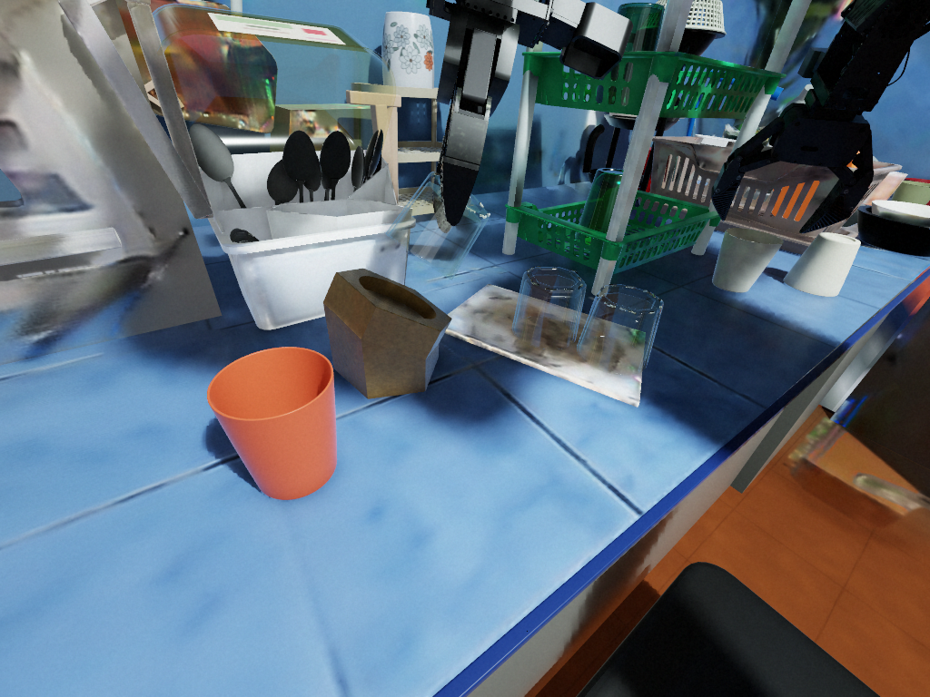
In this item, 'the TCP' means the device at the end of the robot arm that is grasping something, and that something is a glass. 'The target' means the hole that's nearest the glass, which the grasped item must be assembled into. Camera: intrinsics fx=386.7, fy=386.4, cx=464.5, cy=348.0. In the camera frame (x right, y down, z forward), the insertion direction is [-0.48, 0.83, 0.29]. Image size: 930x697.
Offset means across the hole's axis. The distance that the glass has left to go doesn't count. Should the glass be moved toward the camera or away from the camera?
toward the camera
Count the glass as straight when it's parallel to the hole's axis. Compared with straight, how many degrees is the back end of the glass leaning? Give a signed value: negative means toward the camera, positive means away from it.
+10°
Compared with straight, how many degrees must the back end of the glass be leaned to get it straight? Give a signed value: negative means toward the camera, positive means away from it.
-10°
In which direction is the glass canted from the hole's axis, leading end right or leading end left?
left
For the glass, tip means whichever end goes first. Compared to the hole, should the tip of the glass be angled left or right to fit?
Right.
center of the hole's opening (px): (398, 296)
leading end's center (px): (419, 257)
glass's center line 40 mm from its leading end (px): (443, 221)
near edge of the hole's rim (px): (393, 307)
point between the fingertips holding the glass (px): (440, 243)
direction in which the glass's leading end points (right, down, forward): [-0.57, 0.82, 0.09]
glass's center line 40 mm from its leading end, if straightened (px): (438, 218)
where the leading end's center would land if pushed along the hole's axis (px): (401, 293)
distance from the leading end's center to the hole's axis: 14.8 mm
